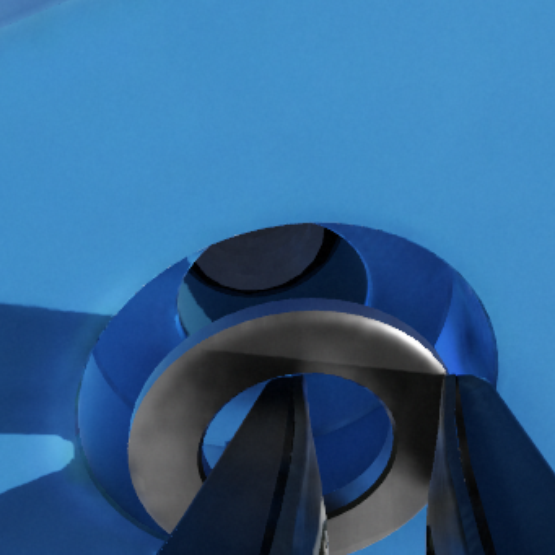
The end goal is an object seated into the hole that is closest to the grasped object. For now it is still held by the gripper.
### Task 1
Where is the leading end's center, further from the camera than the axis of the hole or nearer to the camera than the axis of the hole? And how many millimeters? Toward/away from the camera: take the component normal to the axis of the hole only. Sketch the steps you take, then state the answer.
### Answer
Leading end at [296, 429], hole at [295, 403]
Gap along the axis ≈ 3.7 mm
Pushed straight in, it lands at [290, 400]
Its miss has a component of 3.8 px nearer to the camera
Scale that way ≈ 8.02 px/mm
Offset = 3.8 / 8.02 = 0.5 mm
Final answer: 0.5 mm nearer
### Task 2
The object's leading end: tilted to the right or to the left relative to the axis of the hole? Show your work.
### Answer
Leading end at [296, 429]
10 mm back along its center line: [306, 518]
If it were straight, that would be at [313, 517]
The difference has a component of 6.8 px to the left
At about 12.17 px/mm, that's 6.8 / 12.17 = 0.6 mm
Its tail end leans asin(0.6 / 10) = 3° that way, so its leading end points to the right
Final answer: Right
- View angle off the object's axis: 44°
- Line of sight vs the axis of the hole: 44°
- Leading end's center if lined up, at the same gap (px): [300, 432]
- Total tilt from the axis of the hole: 3°
